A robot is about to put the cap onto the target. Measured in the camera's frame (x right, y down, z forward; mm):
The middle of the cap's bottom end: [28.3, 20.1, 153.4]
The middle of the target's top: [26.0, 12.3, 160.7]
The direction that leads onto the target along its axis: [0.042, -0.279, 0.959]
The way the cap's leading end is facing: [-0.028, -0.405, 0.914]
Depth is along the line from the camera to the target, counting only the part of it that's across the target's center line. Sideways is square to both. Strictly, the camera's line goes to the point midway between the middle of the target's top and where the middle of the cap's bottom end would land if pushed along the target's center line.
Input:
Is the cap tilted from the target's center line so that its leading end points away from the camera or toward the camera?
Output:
Toward

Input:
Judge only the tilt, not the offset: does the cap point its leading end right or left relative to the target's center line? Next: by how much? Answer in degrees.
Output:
Left, 1°

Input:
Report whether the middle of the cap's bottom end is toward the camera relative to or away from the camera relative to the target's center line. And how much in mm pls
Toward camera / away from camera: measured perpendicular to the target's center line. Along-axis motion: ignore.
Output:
Away, 6 mm

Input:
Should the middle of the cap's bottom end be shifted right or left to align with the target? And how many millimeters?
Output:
Left, 1 mm
